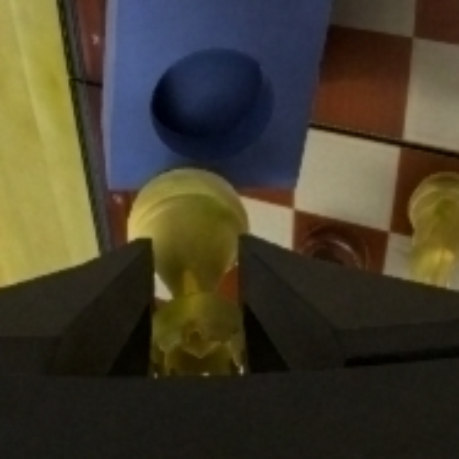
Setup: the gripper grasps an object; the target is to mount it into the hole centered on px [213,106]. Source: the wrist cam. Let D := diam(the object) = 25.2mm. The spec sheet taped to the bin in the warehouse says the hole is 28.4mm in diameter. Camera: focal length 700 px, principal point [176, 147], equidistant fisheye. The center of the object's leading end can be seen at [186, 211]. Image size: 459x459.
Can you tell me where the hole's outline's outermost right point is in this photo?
[272, 87]

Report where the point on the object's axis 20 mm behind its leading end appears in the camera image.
[192, 274]

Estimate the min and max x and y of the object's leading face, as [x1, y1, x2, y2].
[131, 165, 241, 252]

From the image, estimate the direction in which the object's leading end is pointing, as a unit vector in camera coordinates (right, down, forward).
[-0.04, -0.54, 0.84]

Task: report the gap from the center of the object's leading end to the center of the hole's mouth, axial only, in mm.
17.0

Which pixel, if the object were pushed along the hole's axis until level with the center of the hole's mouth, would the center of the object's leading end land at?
[175, 169]

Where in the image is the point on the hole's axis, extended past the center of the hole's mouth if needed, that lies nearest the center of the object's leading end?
[228, 143]

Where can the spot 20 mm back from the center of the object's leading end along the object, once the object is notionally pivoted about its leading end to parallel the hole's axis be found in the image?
[202, 270]

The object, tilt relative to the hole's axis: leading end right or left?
Right

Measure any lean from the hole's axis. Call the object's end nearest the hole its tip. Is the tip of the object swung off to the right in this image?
Yes.

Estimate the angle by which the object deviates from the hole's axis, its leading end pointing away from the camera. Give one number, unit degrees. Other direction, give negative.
-1

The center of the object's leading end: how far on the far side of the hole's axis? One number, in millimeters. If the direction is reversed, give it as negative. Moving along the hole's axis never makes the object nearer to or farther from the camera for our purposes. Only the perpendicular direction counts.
12.8

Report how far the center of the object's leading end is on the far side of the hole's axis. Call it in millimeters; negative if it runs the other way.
12.8

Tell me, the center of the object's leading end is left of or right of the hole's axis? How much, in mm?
12.7 mm left

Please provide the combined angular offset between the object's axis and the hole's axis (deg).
6
